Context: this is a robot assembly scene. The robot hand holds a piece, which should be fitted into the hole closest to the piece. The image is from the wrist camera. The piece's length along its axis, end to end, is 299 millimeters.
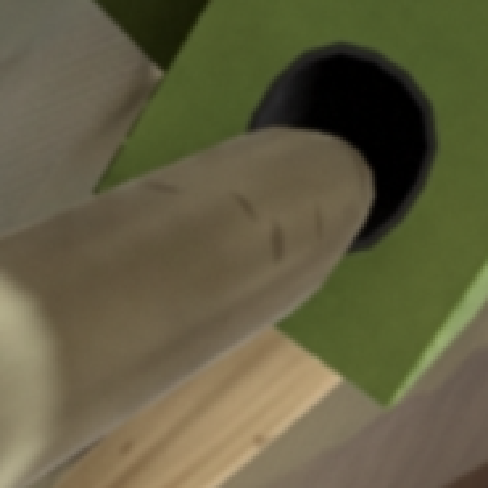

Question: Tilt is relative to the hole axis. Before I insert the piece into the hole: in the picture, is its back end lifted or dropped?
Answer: Lifted
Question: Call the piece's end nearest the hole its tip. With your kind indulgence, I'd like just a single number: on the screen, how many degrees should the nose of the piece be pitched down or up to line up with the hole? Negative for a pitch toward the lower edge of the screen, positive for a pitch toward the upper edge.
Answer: +8°
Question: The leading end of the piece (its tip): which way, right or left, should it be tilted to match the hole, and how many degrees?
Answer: Right, 4°
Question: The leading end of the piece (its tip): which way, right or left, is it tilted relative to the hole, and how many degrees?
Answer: Left, 4°
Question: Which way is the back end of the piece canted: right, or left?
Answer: It's canted right.
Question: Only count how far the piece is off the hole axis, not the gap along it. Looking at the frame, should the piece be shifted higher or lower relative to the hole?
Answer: Higher
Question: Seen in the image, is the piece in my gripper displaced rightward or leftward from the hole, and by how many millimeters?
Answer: Leftward, 2 mm
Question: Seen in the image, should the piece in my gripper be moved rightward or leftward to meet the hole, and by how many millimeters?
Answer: Rightward, 2 mm
